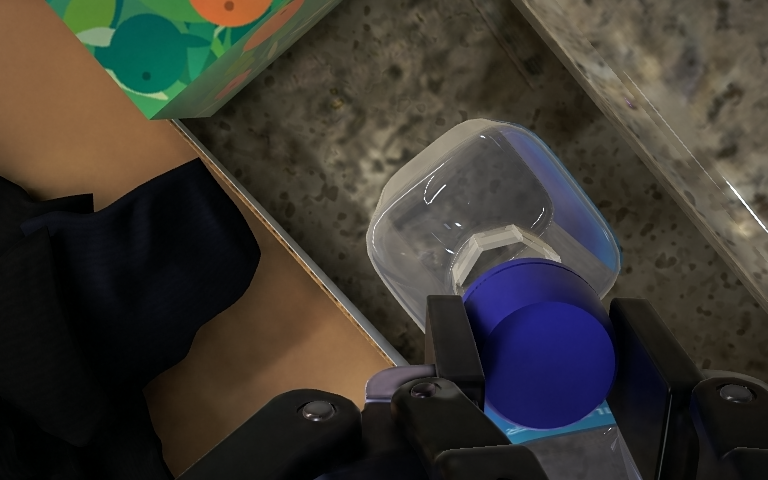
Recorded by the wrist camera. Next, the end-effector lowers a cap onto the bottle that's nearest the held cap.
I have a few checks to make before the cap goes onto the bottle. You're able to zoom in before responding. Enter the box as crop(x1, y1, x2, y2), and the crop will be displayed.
crop(390, 200, 630, 440)
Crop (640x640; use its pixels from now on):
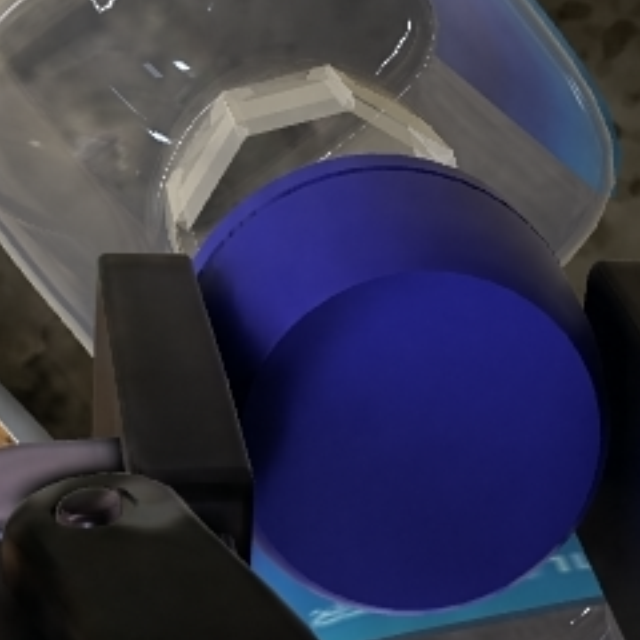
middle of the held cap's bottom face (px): [367, 345]
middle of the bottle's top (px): [328, 244]
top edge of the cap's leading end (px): [375, 149]
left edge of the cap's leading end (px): [166, 345]
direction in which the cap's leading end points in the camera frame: [0.00, -0.22, 0.98]
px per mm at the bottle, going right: 11.8
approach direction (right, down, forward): [0.04, -0.16, 0.99]
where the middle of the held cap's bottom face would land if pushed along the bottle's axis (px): [343, 294]
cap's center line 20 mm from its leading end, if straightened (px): [405, 420]

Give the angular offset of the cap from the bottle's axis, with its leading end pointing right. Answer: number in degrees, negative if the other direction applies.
-2

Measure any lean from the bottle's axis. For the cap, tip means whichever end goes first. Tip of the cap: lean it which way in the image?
Right

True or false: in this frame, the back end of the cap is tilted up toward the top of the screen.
False

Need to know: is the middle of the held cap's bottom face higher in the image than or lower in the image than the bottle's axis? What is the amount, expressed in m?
lower, 0.0044 m
